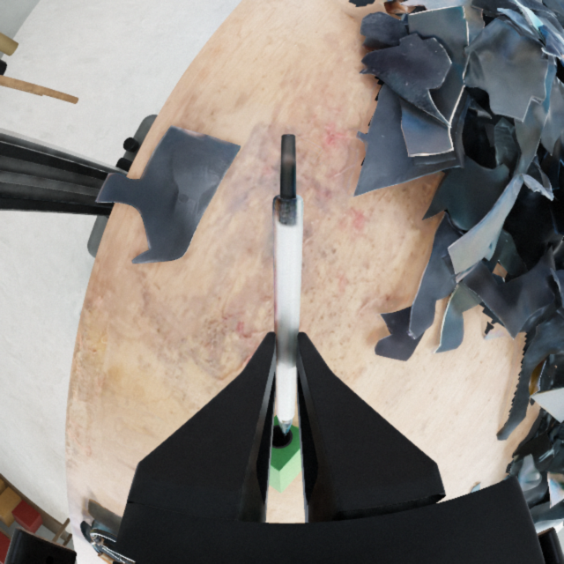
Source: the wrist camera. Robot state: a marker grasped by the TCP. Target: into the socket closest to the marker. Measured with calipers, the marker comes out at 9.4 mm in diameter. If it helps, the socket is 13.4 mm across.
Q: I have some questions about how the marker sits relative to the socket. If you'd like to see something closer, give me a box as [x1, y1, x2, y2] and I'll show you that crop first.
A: [250, 370, 350, 470]
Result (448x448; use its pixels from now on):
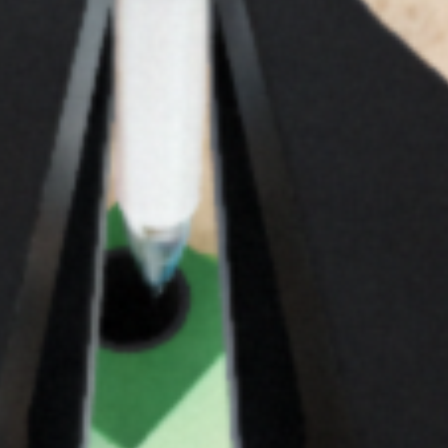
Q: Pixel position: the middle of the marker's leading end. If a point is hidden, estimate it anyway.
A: (156, 296)
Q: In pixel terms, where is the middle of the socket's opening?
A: (128, 298)
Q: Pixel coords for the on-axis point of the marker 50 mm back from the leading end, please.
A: (159, 59)
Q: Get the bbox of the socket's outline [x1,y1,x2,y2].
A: [76, 254, 181, 344]
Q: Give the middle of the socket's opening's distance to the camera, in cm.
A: 17.3 cm
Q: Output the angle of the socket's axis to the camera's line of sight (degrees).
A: 25.9 deg
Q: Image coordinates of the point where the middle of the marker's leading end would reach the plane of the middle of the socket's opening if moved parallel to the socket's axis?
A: (156, 299)
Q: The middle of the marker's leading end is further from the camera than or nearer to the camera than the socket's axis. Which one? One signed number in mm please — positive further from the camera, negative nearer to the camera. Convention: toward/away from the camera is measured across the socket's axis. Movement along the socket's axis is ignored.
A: -0.3
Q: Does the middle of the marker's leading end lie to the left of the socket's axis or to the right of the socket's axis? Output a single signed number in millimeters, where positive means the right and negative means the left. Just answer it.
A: +3.5
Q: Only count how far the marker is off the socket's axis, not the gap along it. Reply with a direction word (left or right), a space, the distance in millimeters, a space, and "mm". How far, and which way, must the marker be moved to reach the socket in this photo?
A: left 3.5 mm
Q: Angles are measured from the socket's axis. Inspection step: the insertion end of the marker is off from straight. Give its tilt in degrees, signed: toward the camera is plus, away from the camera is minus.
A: 2.7°
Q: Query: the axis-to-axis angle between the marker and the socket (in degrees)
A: 2.8 deg
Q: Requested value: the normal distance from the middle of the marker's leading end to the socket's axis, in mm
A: 3.5 mm
